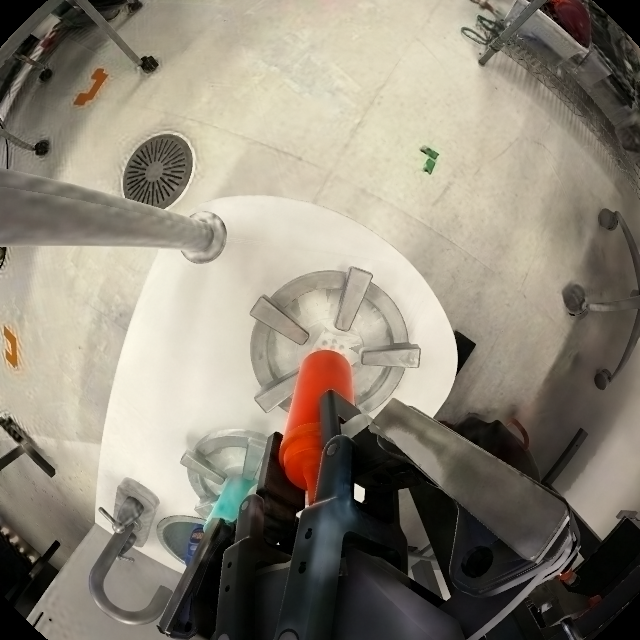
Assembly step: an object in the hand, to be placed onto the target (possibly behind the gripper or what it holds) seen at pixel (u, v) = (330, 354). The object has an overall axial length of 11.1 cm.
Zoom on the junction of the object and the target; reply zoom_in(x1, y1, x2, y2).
zoom_in(230, 300, 410, 480)
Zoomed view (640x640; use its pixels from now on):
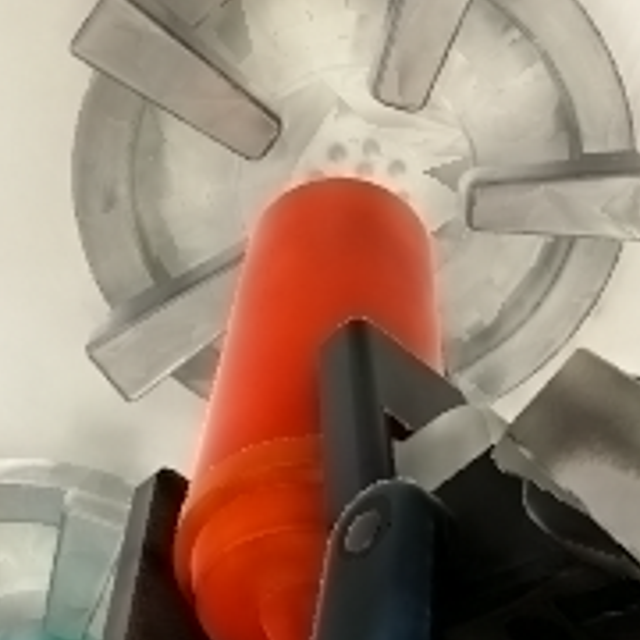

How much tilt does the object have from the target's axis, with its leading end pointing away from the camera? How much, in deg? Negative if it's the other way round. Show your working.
If it were straight, the object would be seen about 21° from end-on
It's seen about 27° from end-on
Its rear end leans 27 - 21 = 6° further from the camera, so its leading end points nearer to the camera
Answer: -6

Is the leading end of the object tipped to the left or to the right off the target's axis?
right

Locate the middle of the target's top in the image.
(357, 192)

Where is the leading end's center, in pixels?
(339, 259)

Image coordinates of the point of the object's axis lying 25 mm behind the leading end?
(337, 325)

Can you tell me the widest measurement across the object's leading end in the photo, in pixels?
184

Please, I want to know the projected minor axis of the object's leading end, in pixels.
163

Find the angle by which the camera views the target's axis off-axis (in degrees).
18

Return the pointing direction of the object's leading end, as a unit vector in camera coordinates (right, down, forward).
[0.03, -0.29, 0.96]

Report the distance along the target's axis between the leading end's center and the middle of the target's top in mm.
Can't tell exactly at this size: about 16 to 40 mm. A closer look would settle it.

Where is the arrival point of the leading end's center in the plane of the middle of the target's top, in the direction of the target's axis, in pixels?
(335, 202)
